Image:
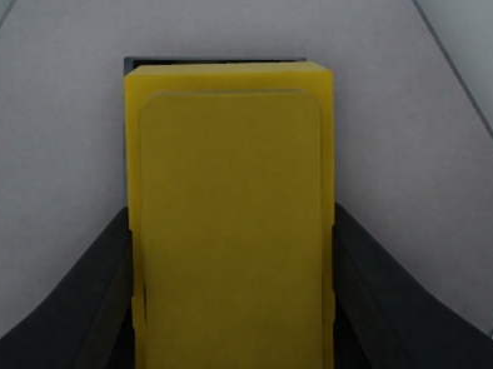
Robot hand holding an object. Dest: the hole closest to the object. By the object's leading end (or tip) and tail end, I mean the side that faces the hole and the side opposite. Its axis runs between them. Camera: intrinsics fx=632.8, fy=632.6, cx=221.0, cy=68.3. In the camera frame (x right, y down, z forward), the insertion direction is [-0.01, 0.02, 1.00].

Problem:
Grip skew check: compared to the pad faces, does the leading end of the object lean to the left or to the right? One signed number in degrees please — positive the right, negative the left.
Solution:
0
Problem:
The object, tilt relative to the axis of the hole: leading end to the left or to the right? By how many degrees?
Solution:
0 deg
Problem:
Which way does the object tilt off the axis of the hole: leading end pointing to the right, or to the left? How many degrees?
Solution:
0 deg
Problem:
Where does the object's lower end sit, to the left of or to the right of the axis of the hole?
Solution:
Right
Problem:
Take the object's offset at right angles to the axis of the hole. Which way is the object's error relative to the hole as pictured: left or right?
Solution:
Right
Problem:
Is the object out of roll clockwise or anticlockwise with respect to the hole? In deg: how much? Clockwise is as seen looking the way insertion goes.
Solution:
1 deg anticlockwise
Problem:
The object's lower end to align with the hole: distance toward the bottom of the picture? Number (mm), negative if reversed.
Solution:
+0.5
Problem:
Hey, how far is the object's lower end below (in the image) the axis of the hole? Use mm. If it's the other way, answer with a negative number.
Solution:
-0.5
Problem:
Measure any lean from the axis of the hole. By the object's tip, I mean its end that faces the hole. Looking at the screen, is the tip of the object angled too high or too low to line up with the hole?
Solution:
Too high
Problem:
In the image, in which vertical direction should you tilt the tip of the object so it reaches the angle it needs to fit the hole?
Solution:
Down
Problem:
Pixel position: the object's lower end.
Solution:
(230, 235)
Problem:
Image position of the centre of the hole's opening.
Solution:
(215, 232)
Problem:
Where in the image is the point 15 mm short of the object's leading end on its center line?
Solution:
(232, 267)
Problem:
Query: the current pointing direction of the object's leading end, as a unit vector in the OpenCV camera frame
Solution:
[-0.01, -0.09, 1.00]
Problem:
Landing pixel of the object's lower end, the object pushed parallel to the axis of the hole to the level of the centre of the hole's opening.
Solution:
(229, 229)
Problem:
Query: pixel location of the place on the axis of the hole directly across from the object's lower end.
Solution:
(215, 238)
